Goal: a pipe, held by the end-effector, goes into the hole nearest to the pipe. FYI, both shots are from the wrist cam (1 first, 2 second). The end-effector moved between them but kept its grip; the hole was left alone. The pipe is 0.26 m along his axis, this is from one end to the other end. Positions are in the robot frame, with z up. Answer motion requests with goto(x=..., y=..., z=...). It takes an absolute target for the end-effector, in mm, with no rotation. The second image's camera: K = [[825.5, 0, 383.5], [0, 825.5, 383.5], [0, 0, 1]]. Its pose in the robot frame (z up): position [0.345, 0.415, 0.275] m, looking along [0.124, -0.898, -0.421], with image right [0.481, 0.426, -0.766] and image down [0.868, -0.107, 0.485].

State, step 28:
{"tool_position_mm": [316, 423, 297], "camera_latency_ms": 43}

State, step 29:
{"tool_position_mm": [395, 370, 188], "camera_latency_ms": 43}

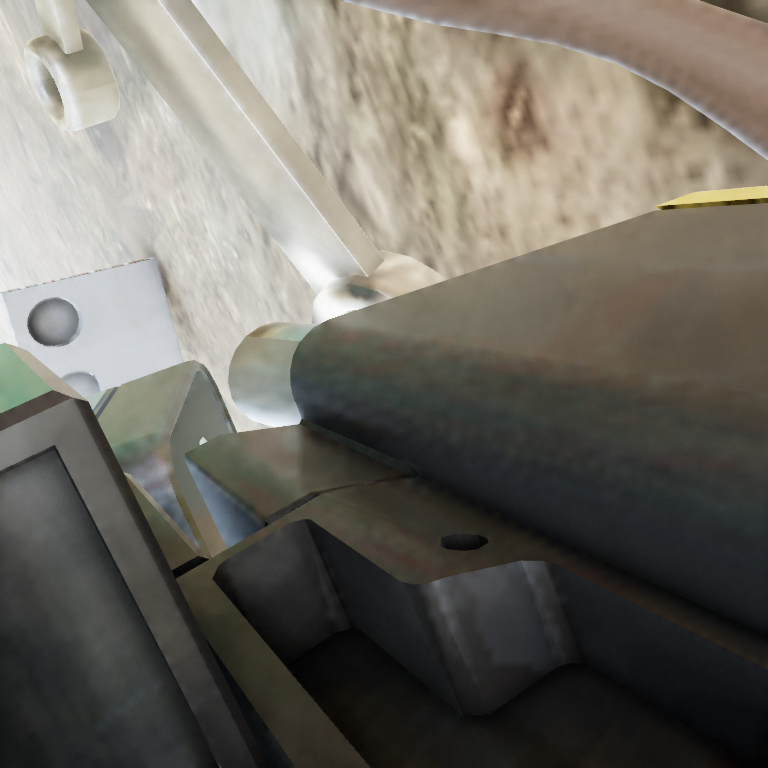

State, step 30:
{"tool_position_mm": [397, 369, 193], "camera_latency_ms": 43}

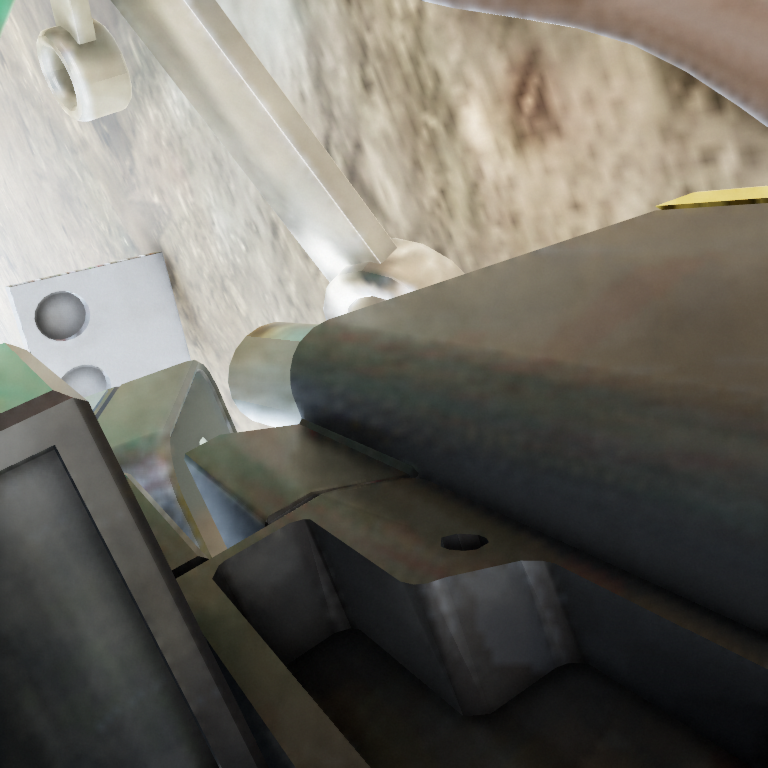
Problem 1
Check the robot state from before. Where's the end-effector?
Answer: [397, 369, 193]
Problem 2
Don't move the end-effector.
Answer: goto(x=397, y=369, z=193)
